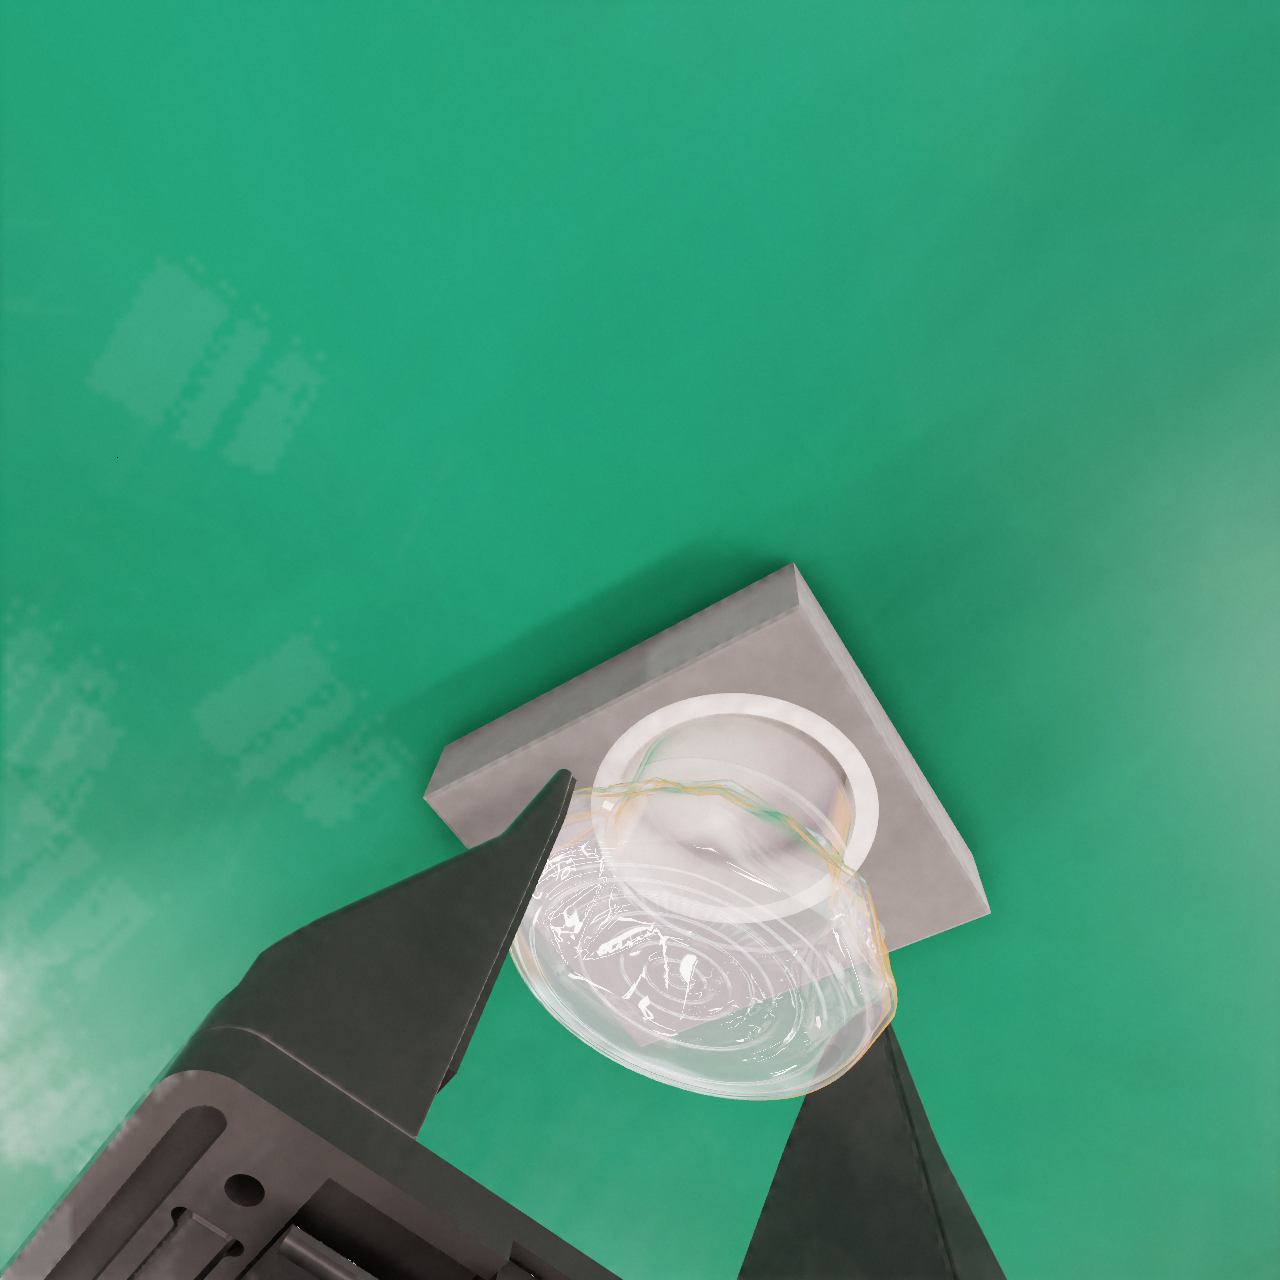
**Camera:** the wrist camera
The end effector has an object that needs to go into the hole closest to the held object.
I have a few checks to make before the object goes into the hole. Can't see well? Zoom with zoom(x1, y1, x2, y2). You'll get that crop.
zoom(430, 390, 1110, 1070)
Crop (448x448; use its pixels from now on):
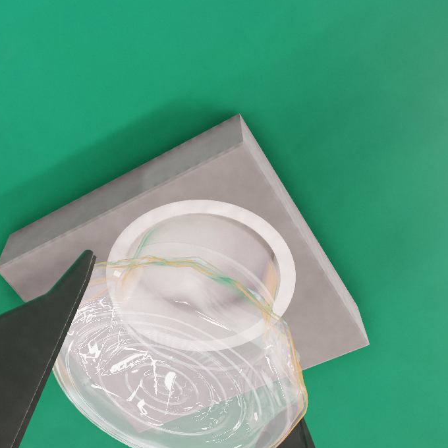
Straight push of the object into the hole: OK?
No. Swing the object's tail end 15° to the right and 7° nearer to the camera, pivoting on its leading end. Move the object 2 mm to the left and 11 mm further from the camera. Then slide it straight in.
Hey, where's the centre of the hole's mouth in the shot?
[199, 280]
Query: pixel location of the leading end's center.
[205, 271]
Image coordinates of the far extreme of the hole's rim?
[200, 341]
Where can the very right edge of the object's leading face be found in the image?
[278, 285]
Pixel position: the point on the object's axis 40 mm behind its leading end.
[165, 384]
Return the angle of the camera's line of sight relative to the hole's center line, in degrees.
38°
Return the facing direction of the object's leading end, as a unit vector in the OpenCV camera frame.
[0.32, -0.56, 0.77]
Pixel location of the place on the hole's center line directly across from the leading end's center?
[199, 300]
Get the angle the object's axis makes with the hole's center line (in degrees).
16°
